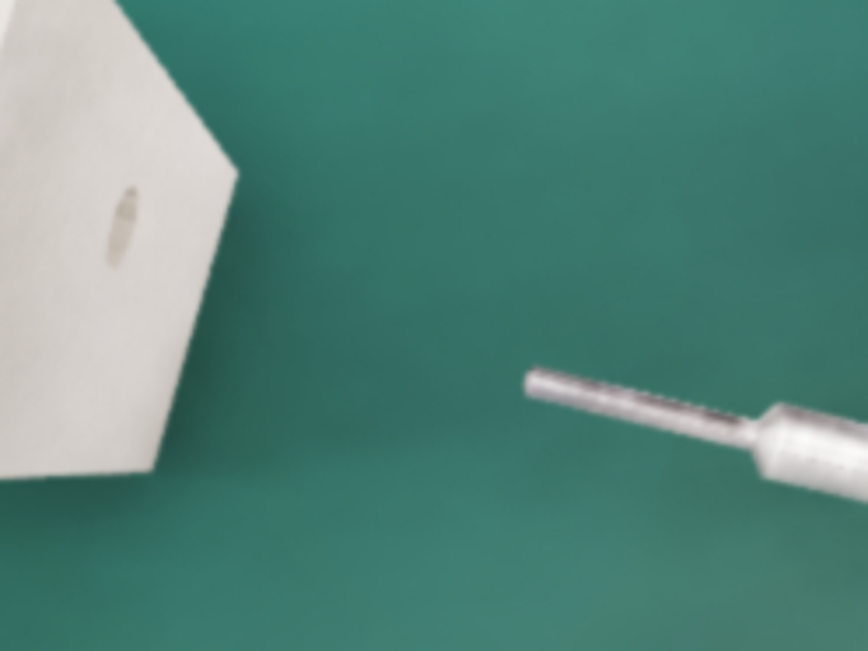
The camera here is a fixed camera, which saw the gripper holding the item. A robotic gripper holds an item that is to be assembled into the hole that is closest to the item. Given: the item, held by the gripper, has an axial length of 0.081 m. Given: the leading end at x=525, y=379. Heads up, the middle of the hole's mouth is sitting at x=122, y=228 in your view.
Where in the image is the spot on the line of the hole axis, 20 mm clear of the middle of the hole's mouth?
x=406, y=303
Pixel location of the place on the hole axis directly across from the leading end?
x=534, y=337
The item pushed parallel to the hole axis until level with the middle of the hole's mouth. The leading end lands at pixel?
x=97, y=270
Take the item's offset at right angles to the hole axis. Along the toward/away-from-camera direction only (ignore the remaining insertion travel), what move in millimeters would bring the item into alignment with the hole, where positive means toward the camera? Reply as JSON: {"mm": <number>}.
{"mm": -4}
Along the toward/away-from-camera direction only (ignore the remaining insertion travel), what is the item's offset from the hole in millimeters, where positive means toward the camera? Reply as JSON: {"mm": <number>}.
{"mm": 4}
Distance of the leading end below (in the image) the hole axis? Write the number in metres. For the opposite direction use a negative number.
0.003
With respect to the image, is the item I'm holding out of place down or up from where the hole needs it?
down
